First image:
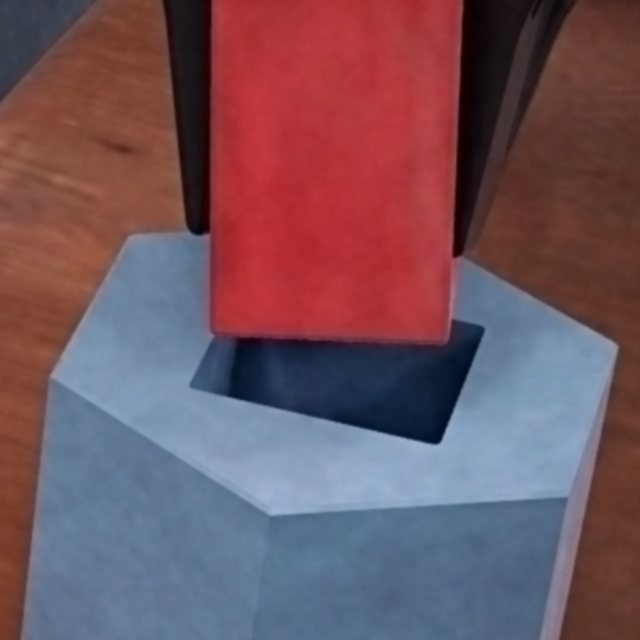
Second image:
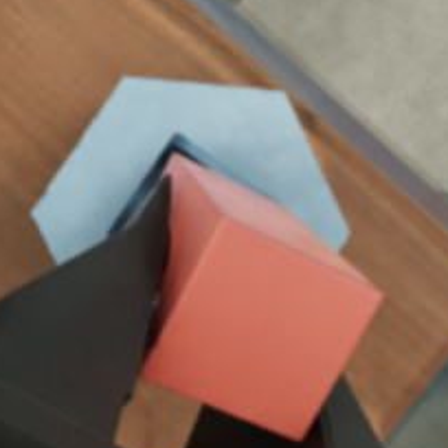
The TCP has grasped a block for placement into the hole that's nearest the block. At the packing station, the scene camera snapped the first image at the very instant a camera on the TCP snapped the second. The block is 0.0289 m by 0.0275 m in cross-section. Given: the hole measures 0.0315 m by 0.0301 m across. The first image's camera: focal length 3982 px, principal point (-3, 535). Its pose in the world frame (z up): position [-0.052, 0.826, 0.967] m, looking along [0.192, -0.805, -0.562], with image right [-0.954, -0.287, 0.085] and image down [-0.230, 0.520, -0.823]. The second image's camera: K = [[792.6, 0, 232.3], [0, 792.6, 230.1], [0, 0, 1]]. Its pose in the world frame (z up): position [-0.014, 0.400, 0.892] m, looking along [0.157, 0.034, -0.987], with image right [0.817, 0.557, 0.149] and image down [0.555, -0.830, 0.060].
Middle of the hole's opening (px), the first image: (339, 356)
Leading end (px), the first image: (336, 301)
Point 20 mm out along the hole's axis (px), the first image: (361, 216)
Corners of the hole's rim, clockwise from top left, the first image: (246, 272), (486, 326), (439, 446), (187, 387)
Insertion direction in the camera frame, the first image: [-0.09, 0.82, 0.56]
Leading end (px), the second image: (202, 234)
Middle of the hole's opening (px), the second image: (196, 224)
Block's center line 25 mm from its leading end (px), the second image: (222, 267)
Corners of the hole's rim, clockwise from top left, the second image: (175, 131), (287, 208), (215, 315), (101, 240)
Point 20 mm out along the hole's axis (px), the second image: (206, 229)
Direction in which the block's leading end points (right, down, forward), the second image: [-0.19, -0.25, 0.95]
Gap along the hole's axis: 6.9 mm
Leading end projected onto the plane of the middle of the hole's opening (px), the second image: (199, 232)
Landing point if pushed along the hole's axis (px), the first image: (328, 348)

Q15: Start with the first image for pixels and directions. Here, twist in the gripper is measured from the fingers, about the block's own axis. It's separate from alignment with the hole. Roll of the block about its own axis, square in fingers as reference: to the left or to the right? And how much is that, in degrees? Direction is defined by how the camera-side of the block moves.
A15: 8 deg right

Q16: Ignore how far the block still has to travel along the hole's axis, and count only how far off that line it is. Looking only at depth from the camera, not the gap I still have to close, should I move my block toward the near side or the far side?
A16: Toward the near side.

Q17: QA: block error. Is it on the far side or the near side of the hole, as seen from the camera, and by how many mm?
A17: Far side, 1.5 mm

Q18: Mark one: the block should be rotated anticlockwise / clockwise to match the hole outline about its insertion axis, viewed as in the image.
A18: clockwise

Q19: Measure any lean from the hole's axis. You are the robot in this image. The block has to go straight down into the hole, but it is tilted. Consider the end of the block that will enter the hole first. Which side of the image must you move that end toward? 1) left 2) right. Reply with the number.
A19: 1

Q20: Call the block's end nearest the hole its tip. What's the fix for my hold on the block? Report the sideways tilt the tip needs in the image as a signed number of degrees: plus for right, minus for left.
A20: -7°

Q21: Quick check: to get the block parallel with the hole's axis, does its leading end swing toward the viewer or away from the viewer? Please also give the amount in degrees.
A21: 9 deg away

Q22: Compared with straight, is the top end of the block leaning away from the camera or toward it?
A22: Away

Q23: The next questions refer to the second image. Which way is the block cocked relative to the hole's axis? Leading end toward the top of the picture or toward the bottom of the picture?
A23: Up

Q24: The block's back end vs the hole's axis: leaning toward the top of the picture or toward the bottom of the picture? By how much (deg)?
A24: 11 deg down
